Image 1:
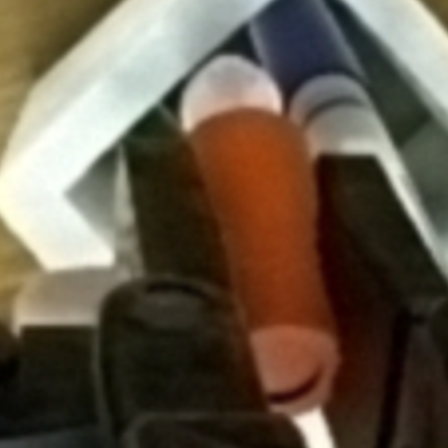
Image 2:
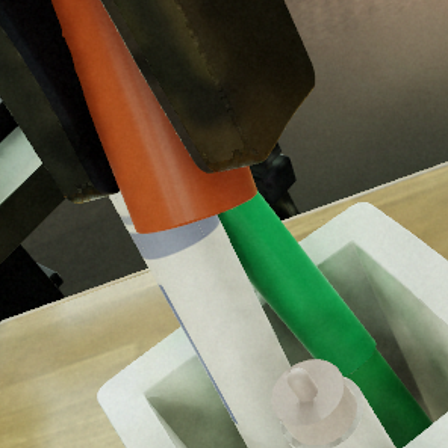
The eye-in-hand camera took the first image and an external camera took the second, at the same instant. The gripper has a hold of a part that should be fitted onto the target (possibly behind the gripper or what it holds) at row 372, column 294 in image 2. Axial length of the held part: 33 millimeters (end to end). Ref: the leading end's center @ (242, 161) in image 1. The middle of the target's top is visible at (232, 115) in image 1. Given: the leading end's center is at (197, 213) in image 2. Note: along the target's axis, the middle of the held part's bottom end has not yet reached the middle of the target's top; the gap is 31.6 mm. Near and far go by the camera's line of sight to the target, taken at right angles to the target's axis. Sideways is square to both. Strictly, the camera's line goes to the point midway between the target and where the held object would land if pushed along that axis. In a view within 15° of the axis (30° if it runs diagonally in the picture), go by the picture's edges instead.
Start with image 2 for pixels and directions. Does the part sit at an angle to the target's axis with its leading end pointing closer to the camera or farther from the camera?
Closer

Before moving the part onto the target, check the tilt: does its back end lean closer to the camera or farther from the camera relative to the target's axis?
Farther

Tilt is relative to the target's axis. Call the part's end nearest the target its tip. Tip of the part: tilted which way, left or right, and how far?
12.4° to the left
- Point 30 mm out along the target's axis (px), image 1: (245, 160)
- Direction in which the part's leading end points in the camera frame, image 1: [0.03, -0.62, 0.78]
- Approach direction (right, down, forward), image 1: [0.12, -0.18, 0.98]
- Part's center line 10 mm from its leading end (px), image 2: (167, 131)
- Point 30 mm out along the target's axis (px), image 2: (200, 222)
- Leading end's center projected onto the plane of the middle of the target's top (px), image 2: (296, 373)
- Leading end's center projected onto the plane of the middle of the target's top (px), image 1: (228, 114)

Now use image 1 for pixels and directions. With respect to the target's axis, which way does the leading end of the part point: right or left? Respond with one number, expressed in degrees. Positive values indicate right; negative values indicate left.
-4.6
